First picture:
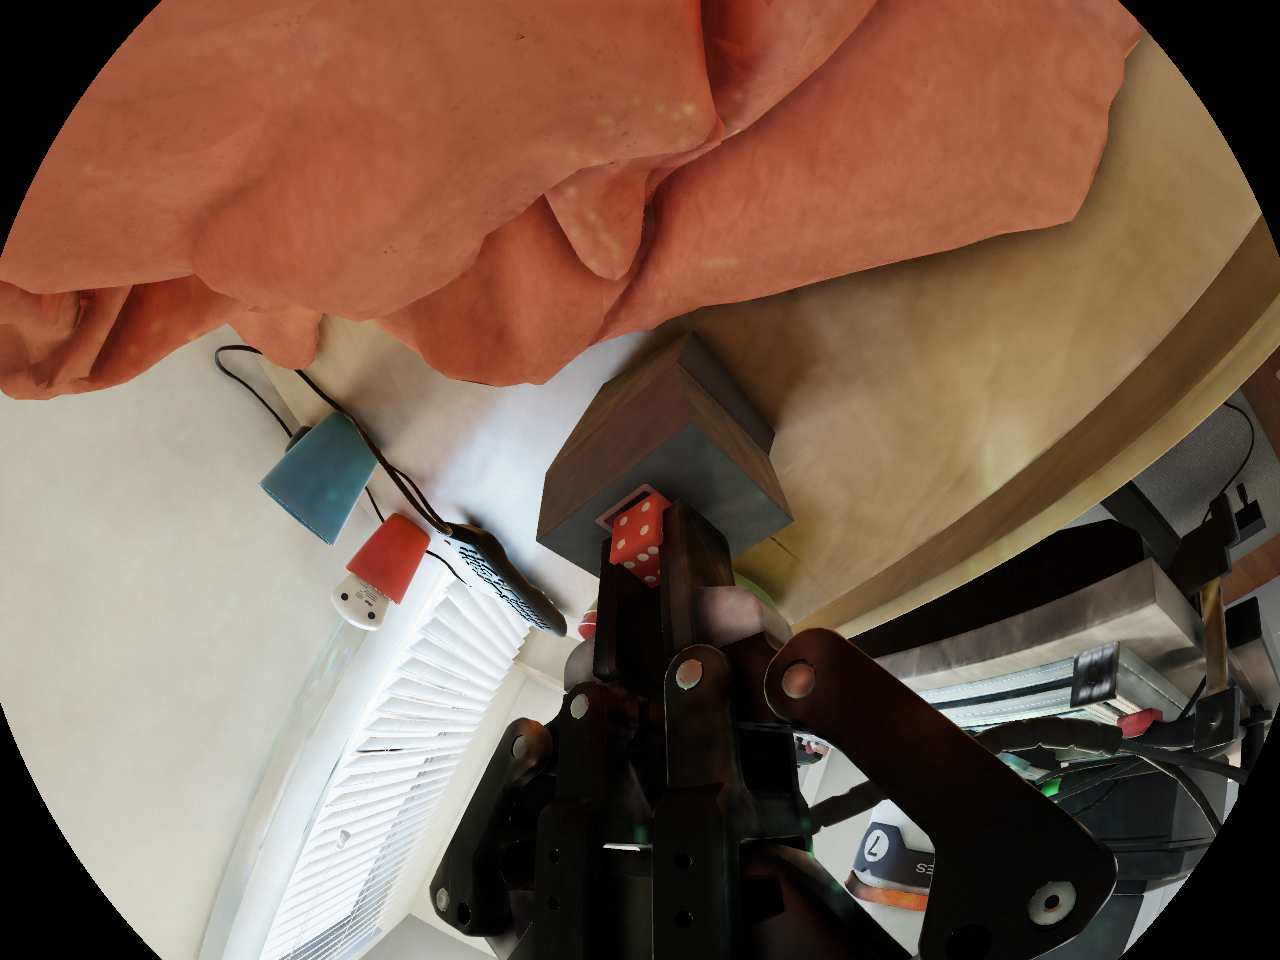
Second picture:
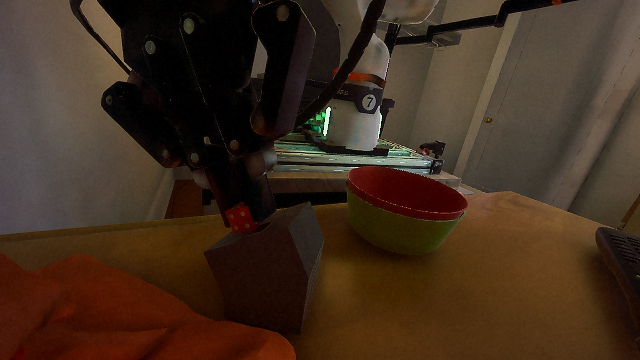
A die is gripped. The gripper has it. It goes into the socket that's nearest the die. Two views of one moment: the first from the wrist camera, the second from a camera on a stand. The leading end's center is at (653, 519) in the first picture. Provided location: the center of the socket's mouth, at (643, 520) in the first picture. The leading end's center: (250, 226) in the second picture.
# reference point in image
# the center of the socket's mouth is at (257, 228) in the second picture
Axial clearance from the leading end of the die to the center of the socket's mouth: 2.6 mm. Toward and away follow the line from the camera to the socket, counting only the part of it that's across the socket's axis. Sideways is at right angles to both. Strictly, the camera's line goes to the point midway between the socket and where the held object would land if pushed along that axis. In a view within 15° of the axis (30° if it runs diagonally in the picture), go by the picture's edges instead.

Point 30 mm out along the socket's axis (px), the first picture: (651, 620)
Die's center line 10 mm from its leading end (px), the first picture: (652, 550)
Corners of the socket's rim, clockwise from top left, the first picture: (602, 521), (645, 489), (684, 519), (642, 547)
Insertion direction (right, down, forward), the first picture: [-0.05, -0.65, 0.76]
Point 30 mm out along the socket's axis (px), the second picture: (237, 182)
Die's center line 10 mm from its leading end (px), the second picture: (244, 211)
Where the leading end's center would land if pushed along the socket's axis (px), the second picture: (251, 230)
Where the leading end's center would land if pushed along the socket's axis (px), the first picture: (653, 512)

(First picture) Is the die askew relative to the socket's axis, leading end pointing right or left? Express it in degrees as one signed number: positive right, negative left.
6

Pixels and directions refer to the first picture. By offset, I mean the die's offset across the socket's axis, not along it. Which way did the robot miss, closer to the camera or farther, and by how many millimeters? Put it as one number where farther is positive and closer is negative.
-3 mm

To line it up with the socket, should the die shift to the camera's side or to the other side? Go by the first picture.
the other side

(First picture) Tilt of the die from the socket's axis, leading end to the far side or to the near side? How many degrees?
0°

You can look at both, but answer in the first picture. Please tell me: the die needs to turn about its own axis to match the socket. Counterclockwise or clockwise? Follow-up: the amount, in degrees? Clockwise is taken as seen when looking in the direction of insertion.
0°

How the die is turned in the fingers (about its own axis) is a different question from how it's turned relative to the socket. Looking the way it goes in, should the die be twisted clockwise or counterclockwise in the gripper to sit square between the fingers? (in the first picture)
It should be twisted clockwise in the gripper.

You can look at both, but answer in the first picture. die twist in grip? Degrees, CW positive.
-4°

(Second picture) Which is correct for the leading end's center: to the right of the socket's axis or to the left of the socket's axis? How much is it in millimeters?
Left, 3 mm
